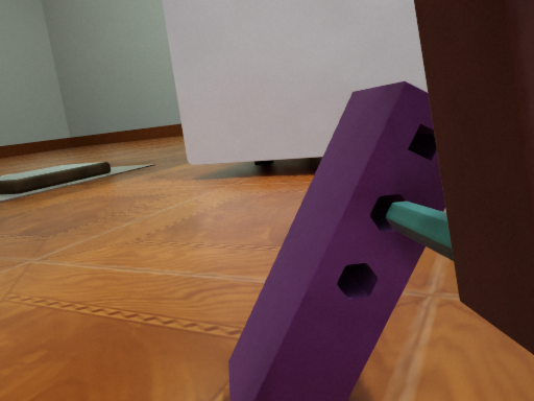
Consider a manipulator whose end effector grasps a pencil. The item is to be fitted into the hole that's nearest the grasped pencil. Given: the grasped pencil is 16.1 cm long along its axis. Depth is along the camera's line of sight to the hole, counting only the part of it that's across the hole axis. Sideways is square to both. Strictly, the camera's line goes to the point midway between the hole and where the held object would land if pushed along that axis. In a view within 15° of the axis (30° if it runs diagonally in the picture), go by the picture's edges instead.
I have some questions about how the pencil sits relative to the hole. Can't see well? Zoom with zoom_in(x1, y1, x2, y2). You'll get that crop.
zoom_in(340, 150, 480, 290)
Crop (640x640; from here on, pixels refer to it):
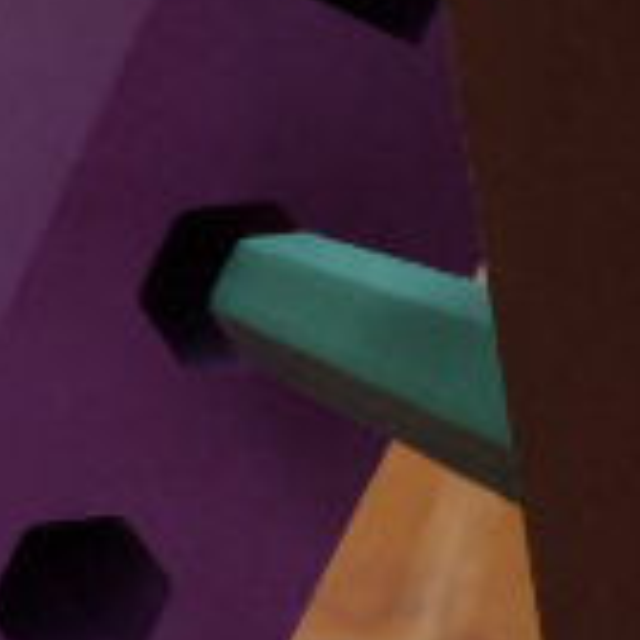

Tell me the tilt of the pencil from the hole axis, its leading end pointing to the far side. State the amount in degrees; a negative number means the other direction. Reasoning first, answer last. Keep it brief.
If it were straight, the pencil would be seen about 27° from end-on
It's seen about 20° from end-on
Its tail end leans 27 - 20 = 7° to the near side, so its leading end points to the far side
So: +7

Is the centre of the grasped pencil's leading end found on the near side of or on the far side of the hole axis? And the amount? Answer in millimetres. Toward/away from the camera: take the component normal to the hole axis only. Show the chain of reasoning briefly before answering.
Leading end at (276,297), hole at (233,288)
Gap along the axis ≈ 11.7 mm
Pushed straight in, it lands at (205,259)
Its miss has a component of 38.4 px to the near side
Scale that way ≈ 13.67 px/mm
Offset = 38.4 / 13.67 = 2.8 mm
So: near side, 2.8 mm

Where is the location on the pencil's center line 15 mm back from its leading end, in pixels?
(365,333)

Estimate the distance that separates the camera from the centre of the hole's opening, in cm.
14.0 cm

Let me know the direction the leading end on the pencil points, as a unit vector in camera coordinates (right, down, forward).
[-0.01, -0.10, 1.00]

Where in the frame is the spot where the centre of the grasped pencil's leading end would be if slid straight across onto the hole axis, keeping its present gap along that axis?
(306,328)
